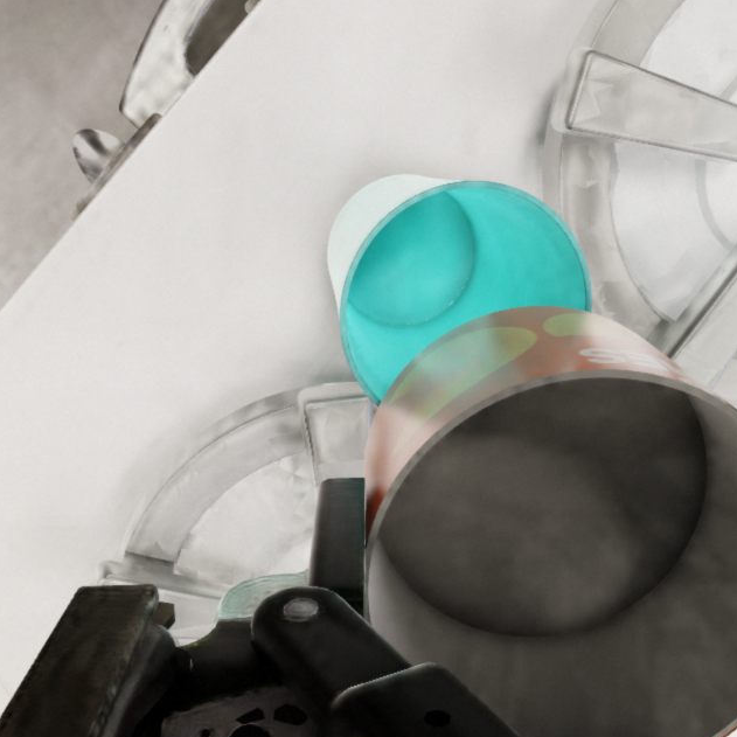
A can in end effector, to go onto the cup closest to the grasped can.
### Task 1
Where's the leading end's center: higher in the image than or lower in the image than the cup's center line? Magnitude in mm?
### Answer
29.5 mm lower
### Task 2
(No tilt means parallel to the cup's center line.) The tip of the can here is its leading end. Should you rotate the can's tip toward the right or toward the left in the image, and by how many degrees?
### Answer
Toward the left, 9°
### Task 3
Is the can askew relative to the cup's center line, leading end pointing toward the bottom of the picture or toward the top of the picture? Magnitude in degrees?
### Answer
4° down
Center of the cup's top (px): [467, 315]
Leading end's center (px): [530, 472]
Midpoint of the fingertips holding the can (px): [553, 507]
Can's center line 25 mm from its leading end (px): [552, 518]
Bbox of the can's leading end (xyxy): [364, 305, 700, 623]
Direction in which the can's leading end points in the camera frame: [0.02, -0.32, 0.95]
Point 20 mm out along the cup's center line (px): [495, 341]
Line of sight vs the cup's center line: 19°
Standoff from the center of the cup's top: 7.5 mm
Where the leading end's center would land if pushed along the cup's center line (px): [519, 458]
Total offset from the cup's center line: 31.9 mm
